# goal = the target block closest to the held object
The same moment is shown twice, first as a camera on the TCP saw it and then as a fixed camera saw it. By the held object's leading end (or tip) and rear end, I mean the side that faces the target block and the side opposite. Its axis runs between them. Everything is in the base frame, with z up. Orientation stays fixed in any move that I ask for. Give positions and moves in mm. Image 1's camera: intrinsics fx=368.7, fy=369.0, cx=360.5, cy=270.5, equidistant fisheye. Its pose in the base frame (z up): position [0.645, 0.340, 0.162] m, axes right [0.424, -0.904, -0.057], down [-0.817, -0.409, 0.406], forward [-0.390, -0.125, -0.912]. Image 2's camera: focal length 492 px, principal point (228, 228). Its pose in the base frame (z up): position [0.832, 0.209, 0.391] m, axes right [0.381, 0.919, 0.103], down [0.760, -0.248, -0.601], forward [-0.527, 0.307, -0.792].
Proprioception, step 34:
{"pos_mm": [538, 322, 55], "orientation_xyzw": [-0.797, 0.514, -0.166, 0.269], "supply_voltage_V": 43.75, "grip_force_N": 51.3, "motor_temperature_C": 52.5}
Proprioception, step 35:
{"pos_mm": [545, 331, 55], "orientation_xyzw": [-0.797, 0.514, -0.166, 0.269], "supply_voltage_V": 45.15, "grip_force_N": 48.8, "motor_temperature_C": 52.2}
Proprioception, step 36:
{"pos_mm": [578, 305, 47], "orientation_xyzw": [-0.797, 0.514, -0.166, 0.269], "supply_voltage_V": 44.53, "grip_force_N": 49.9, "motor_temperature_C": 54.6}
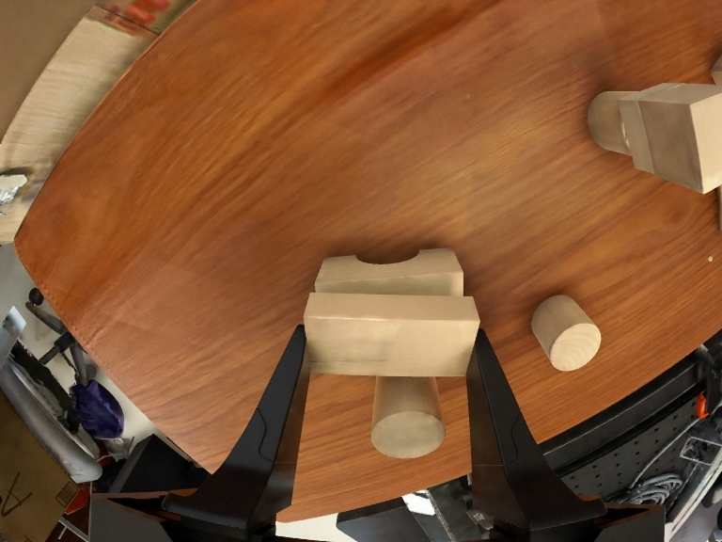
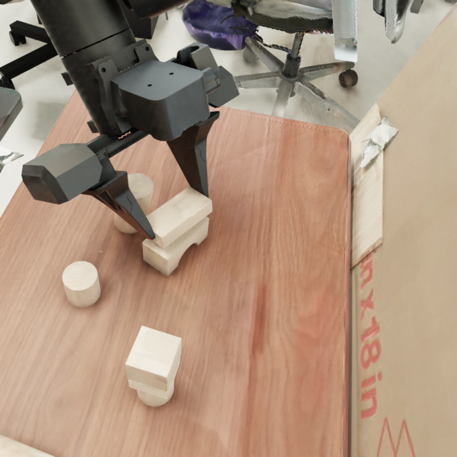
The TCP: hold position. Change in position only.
[0, 0, 0]
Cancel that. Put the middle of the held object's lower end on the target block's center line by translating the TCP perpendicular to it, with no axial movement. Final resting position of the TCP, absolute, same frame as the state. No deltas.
[578, 304, 47]
